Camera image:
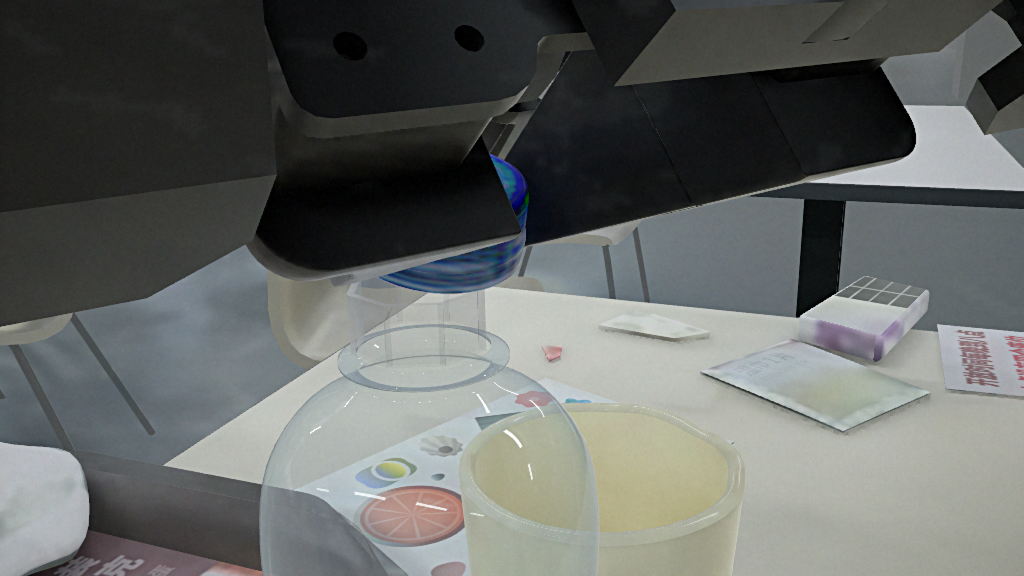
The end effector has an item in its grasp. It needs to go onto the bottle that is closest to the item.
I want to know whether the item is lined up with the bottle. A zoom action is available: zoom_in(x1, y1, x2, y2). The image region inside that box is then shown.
zoom_in(250, 90, 590, 430)
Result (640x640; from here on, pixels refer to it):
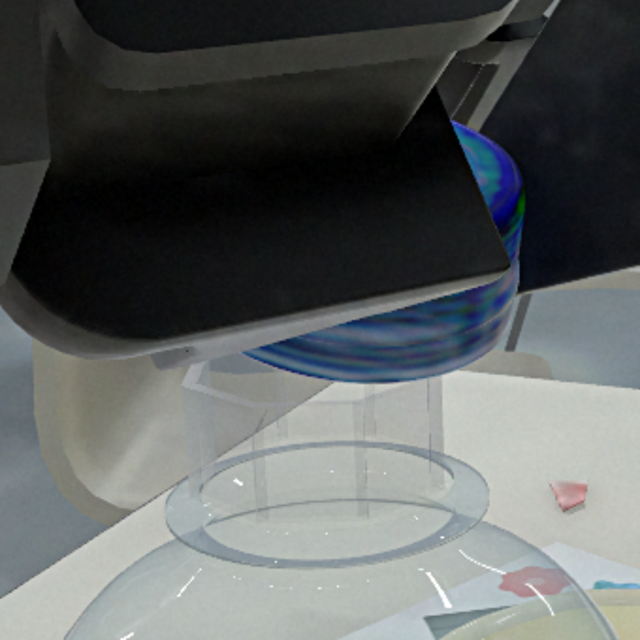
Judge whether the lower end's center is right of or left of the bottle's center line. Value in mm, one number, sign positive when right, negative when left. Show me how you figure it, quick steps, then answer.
Lower end at (351, 300), bottle at (314, 366)
Gap along the axis ≈ 6.8 mm
Pushed straight on, it lands at (354, 364)
Its miss has a component of 39.7 px right
Scale that way ≈ 9.87 px/mm
Offset = 39.7 / 9.87 = 4.0 mm
Final answer: 4.0
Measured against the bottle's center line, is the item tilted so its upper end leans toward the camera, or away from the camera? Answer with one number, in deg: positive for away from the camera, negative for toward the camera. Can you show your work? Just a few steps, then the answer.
If it were straight, the item would be seen about 75° from end-on
It's seen about 61° from end-on
Its upper end leans 75 - 61 = 14° toward the camera, so its lower end points away from the camera
Final answer: -14
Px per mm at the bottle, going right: 9.9
